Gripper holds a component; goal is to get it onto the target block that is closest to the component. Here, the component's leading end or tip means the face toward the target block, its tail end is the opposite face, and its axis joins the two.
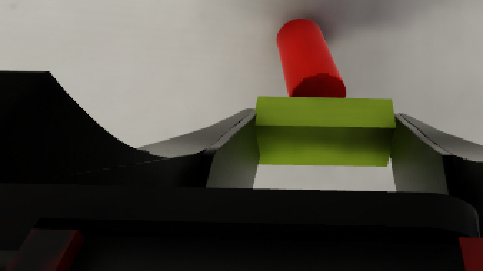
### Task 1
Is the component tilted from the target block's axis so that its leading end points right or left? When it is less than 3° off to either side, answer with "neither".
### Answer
right
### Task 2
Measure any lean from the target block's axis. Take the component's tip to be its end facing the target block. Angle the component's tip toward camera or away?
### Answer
away
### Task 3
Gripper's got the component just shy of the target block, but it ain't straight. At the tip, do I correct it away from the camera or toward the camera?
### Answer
Away
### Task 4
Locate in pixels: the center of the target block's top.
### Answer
[318, 97]
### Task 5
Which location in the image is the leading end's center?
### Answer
[324, 118]
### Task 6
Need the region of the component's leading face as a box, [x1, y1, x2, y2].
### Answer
[257, 95, 392, 138]
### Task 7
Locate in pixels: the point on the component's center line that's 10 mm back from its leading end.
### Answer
[324, 140]
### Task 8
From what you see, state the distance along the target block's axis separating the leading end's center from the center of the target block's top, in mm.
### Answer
13.1
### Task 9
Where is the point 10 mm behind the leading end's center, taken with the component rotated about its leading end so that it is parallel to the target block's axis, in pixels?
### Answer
[330, 136]
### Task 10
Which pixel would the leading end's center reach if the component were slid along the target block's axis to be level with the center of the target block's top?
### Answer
[317, 97]
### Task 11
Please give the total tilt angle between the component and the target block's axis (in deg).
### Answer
17
